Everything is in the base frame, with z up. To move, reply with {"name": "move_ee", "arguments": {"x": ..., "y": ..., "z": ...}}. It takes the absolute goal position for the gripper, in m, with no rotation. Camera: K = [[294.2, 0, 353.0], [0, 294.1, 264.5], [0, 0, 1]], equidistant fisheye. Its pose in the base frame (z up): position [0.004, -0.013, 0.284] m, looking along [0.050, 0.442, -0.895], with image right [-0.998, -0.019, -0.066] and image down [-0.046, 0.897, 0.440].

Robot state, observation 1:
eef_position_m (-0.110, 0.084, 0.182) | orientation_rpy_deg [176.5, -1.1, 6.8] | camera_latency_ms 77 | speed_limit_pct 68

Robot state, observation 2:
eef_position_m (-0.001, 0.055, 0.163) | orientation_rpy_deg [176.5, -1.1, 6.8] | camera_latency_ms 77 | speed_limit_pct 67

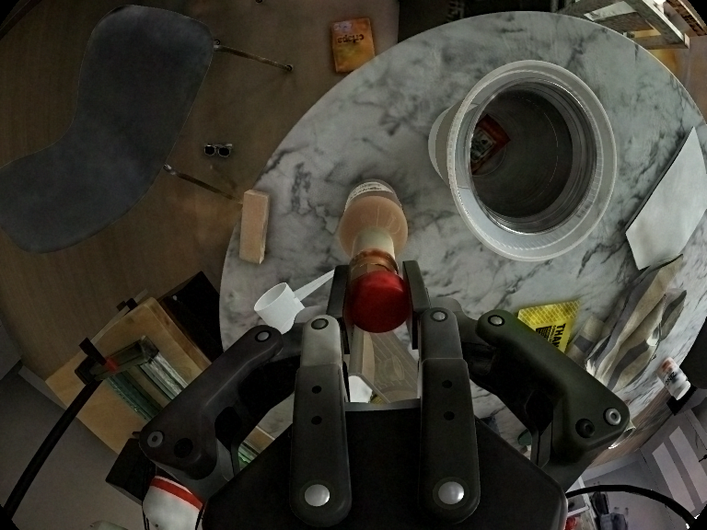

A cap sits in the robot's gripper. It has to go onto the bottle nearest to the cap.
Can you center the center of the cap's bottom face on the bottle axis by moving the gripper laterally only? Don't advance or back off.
{"name": "move_ee", "arguments": {"x": 0.003, "y": 0.055, "z": 0.163}}
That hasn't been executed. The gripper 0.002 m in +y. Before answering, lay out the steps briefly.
Now at (-0.001, 0.055, 0.163)
Move by (0.000, 0.002, 0.000)
x: -0.001 + 0.000 = -0.001
y: 0.055 + 0.002 = 0.057
z: 0.163 + 0.000 = 0.163
Answer: {"name": "move_ee", "arguments": {"x": -0.001, "y": 0.057, "z": 0.163}}
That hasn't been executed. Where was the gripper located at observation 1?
(-0.110, 0.084, 0.182)
